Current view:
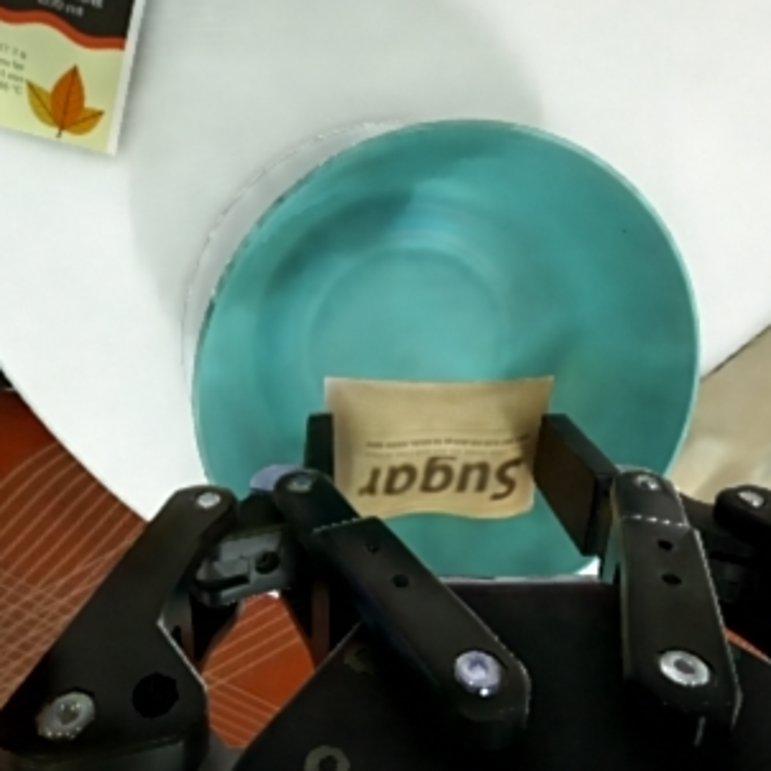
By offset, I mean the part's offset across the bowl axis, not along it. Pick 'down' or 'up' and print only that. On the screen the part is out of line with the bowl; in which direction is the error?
down

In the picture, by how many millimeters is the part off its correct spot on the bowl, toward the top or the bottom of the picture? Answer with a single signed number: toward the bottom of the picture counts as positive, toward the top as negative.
+8.4 mm

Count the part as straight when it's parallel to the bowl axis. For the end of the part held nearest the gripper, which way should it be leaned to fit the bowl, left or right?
right

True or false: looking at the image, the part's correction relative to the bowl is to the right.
True

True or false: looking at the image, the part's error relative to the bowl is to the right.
False

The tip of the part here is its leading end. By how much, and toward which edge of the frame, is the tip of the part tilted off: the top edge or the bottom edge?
4° toward the top edge

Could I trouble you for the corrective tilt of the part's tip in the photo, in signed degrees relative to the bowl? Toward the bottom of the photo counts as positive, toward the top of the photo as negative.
+4°

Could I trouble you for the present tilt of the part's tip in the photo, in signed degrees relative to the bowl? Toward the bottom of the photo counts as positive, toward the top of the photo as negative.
-4°
